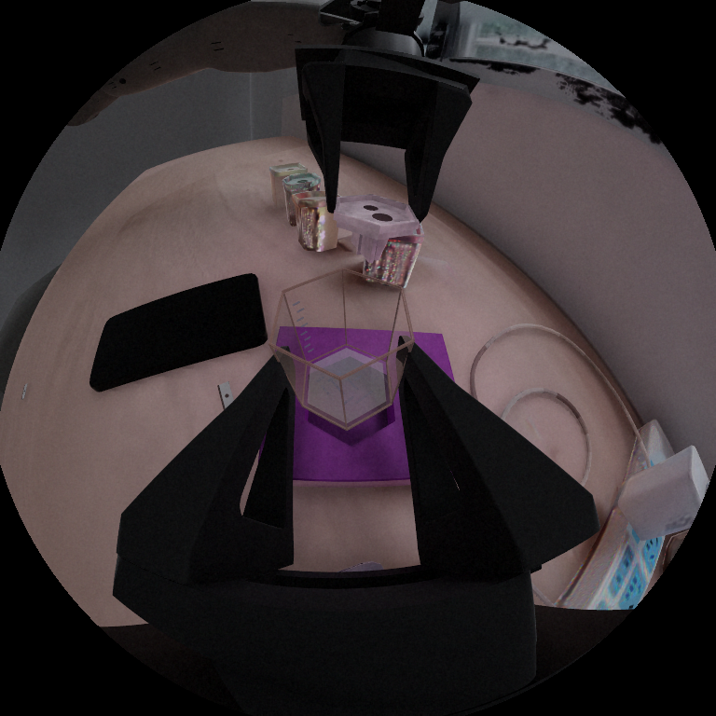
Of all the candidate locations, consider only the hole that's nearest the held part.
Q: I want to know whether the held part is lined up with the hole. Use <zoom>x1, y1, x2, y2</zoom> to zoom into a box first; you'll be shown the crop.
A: <zoom>240, 270, 440, 470</zoom>
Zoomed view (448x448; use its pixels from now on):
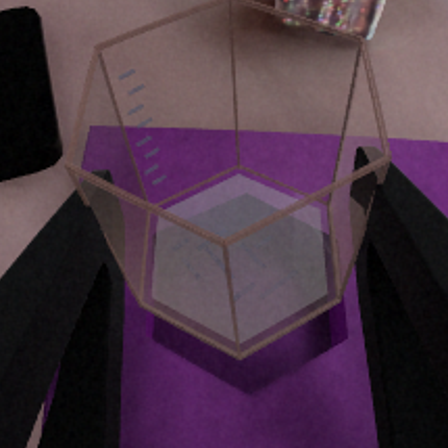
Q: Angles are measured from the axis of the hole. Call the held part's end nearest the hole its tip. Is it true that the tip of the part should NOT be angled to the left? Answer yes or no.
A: no
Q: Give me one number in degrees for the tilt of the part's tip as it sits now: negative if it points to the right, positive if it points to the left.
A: -6°
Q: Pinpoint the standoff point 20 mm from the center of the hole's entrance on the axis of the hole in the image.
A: (255,234)
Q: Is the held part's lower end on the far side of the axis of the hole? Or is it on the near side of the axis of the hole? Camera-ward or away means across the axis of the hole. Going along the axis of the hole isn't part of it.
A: far side
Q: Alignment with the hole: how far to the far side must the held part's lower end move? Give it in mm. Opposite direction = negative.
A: -3
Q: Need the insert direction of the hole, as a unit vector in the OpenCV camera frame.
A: [-0.10, 0.57, 0.81]
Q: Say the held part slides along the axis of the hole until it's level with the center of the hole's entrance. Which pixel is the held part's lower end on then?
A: (237,269)
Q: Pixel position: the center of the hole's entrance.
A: (247,285)
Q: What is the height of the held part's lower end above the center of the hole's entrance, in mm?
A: 6
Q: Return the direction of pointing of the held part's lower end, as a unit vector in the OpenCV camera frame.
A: [0.00, 0.58, 0.81]
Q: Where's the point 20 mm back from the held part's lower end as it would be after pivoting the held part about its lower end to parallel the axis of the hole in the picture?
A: (246,196)
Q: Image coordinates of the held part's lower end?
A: (239,254)
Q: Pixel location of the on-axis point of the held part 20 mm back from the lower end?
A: (234,194)
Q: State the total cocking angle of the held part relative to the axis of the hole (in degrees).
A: 6
